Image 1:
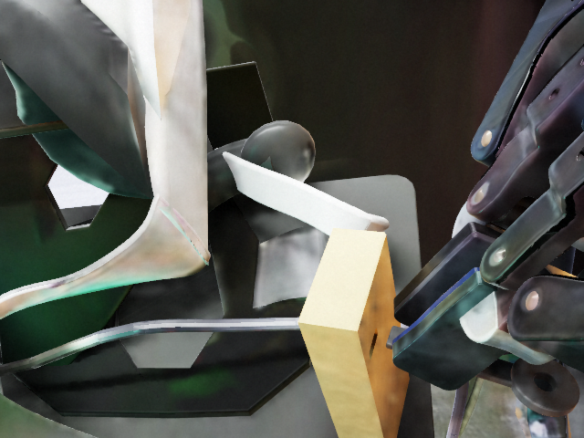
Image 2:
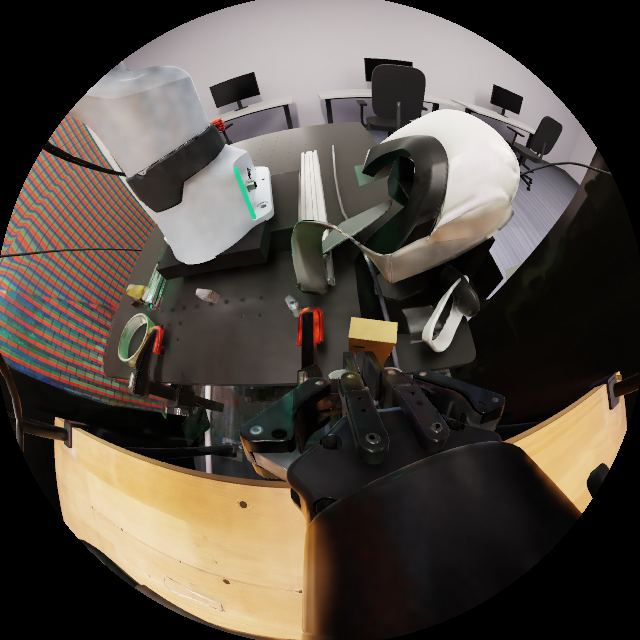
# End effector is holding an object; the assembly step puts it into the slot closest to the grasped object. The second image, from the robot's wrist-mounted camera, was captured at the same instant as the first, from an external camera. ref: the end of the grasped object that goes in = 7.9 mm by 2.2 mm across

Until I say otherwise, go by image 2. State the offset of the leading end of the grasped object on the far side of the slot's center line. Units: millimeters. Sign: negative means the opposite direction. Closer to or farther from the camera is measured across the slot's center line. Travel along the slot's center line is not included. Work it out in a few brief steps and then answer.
Image 2: leading end at x=361, y=351, slot at x=358, y=346
Image 1: leading end at x=388, y=335, slot at x=373, y=343
Let g be the gap along the axis, d the offset away from image 2's camera, and s the offset to the right in image 2
s ≈ 2.3 mm
In image 2 it looks 3.4 mm out along the axis: 0.95 g + 0.33 d = 3.4
In image 1 it looks -2.9 mm across the axis (down is positive): 0.52 d - 0.85 s = -2.9
Solving: g = 4.2 mm, d = -1.8 mm
Final answer: -1.8
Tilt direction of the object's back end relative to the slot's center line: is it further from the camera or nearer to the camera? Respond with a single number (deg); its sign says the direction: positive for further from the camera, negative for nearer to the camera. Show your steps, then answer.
If it were straight, the object would be seen about 72° from end-on
It's seen about 85° from end-on
Its back end leans 85 - 72 = 13° further from the camera, so its leading end points nearer to the camera
Final answer: 13
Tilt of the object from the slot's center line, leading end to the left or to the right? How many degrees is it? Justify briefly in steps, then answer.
Leading end at x=361, y=351
10 mm back along its center line: x=358, y=363
If it were straight, that would be at x=359, y=363
The difference has a component of 0.6 px to the left
At about 1.26 px/mm, that's 0.6 / 1.26 = 0.5 mm
Its back end leans asin(0.5 / 10) = 3° that way, so its leading end points to the right
Final answer: Right, 3°
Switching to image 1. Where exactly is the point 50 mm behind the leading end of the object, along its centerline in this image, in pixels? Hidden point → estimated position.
x=567, y=393
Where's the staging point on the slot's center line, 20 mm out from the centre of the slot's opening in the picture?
x=443, y=354
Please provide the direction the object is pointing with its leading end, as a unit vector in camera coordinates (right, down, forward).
[-0.94, -0.27, 0.23]
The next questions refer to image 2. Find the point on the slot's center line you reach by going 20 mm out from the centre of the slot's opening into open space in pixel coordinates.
x=355, y=370
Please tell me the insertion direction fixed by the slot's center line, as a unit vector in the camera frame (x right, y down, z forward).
[0.19, -0.89, 0.41]
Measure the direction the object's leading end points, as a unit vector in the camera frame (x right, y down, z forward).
[0.20, -0.96, 0.18]
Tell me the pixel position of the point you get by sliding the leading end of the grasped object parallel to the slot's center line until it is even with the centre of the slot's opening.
x=361, y=346
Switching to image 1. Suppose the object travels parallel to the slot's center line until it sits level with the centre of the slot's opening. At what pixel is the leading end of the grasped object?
x=374, y=333
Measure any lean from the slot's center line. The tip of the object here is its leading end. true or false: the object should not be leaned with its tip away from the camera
false
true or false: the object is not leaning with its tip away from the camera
true
